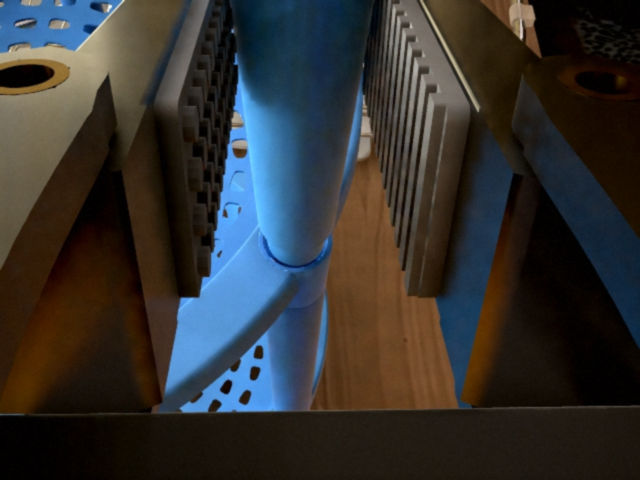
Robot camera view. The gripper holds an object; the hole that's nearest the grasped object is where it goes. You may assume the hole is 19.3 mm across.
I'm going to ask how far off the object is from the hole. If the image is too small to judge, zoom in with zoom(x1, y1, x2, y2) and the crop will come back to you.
zoom(170, 60, 440, 330)
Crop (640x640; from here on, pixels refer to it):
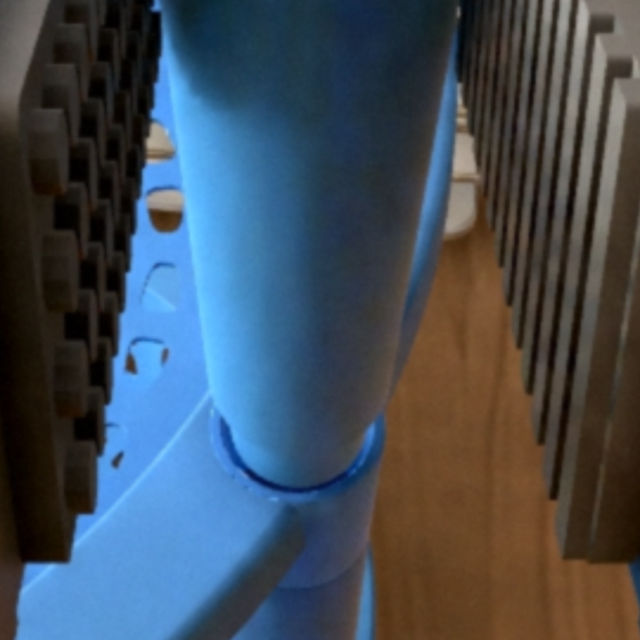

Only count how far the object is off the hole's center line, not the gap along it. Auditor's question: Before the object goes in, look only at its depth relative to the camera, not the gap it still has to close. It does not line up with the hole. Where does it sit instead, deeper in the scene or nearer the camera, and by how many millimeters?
Nearer the camera, 2 mm

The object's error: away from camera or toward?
Toward the camera.

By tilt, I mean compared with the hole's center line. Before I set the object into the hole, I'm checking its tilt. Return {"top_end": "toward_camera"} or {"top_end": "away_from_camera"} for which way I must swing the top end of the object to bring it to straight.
{"top_end": "away_from_camera"}

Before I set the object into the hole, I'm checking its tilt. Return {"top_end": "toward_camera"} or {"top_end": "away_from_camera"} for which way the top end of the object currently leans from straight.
{"top_end": "toward_camera"}
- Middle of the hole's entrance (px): x=297, y=423
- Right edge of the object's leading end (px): x=366, y=426
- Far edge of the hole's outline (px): x=299, y=358
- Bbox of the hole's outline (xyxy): [221, 358, 372, 491]
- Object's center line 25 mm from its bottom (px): x=300, y=348
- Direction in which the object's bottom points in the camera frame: [-0.04, 0.34, 0.94]
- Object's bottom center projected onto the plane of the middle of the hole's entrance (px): x=298, y=436
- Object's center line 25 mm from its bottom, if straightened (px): x=301, y=319
